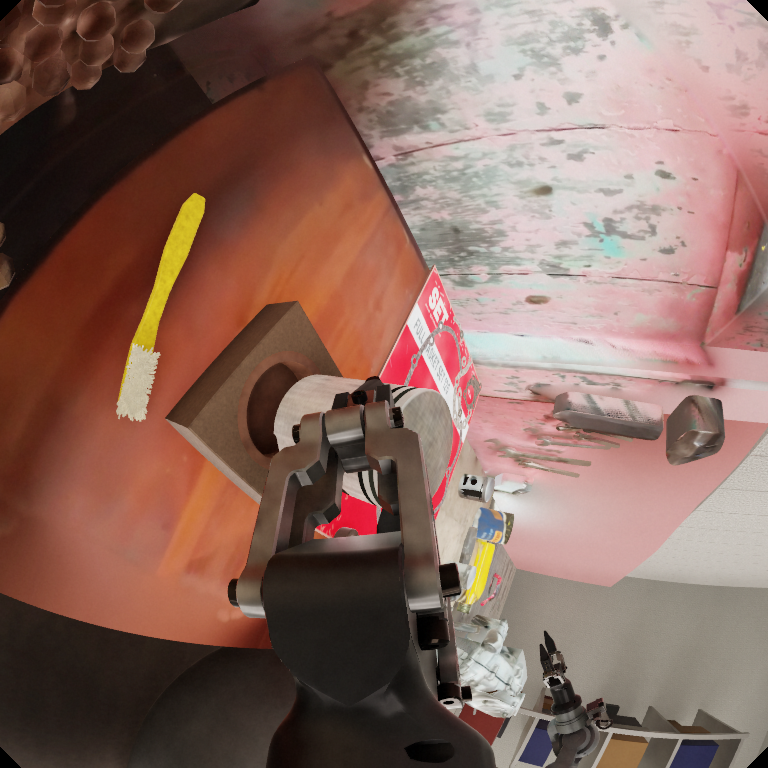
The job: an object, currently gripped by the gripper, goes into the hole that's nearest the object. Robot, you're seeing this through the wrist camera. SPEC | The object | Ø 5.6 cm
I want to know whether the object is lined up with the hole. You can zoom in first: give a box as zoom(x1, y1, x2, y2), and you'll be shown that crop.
zoom(160, 260, 490, 590)
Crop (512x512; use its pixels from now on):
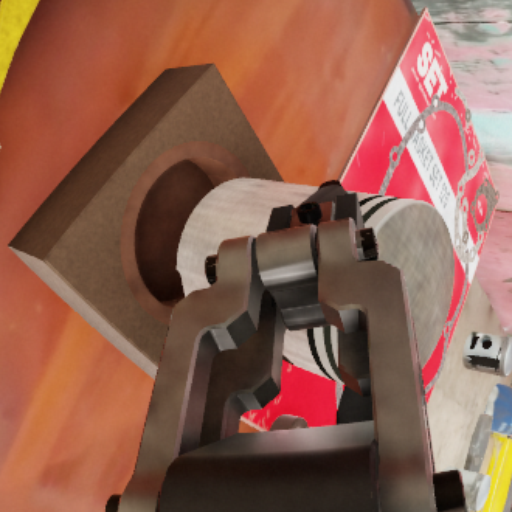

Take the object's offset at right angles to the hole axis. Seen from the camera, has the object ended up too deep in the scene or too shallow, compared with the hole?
Too deep

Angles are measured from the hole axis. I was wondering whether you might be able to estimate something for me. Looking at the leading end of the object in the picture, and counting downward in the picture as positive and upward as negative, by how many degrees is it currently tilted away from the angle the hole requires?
-2°

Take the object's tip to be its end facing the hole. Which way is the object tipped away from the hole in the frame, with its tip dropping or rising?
rising

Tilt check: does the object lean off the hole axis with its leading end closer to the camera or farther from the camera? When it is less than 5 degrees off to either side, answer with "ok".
ok
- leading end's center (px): [241, 256]
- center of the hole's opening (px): [198, 235]
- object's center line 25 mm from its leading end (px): [292, 270]
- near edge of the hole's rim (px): [136, 221]
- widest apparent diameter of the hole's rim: 156 px
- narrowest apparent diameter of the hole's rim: 115 px
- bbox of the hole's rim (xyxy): [134, 157, 251, 311]
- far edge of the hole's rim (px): [250, 246]
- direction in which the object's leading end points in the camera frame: [-0.78, -0.10, 0.61]
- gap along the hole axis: 15.6 mm
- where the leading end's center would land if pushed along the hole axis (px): [212, 250]
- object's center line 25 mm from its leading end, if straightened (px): [296, 268]
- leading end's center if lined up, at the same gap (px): [227, 241]
